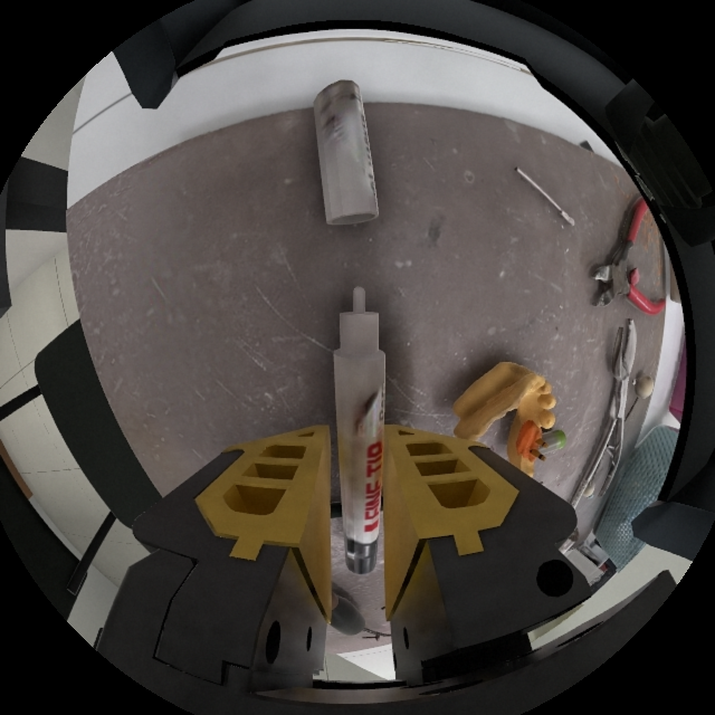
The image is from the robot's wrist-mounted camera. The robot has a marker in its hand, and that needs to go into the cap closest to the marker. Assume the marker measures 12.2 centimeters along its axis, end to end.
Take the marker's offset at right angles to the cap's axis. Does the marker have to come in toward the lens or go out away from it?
out
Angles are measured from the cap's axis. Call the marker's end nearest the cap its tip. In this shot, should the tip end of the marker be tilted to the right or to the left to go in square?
It should be tilted to the left.
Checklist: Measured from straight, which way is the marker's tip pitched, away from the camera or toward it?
The tip is pitched 4° away from the camera.
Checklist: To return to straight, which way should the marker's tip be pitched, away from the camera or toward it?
The tip should be pitched 4° toward the camera.
